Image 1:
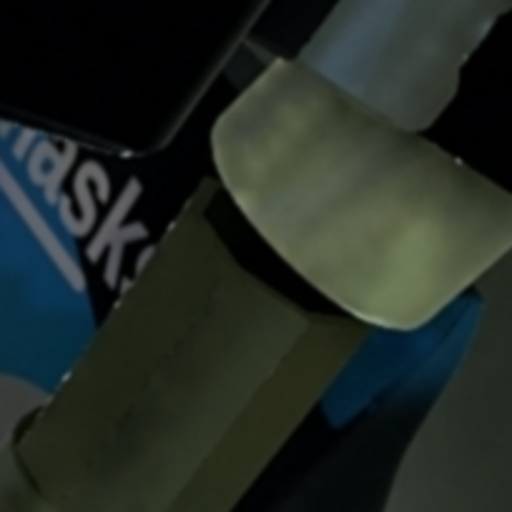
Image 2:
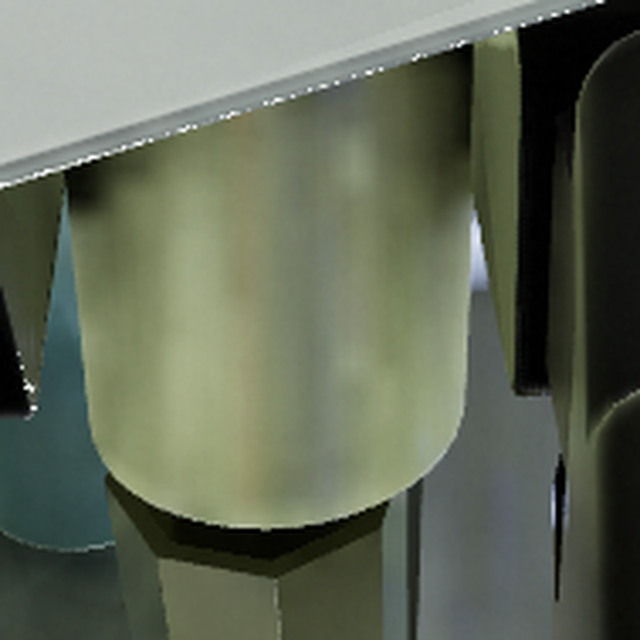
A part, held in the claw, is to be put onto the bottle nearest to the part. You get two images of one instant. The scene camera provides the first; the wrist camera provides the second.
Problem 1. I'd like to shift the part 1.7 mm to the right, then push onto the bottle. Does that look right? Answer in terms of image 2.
Not yet. That move goes the wrong way. Tilt the part's rear end 9° toward the viewer, pivoting on its lower end. Move the part 1.7 mm to the left. Then guide it straight on.
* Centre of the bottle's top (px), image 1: [288, 252]
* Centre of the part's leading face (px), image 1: [316, 230]
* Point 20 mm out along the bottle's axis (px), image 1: [412, 84]
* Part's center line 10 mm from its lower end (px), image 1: [392, 155]
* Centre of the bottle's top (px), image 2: [254, 462]
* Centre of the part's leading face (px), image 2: [276, 416]
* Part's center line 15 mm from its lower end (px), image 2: [264, 222]
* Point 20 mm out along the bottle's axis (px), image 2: [234, 236]
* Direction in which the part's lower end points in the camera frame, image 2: [0.09, 0.82, 0.56]
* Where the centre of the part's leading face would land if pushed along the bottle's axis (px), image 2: [279, 458]
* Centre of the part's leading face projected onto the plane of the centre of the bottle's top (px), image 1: [291, 263]
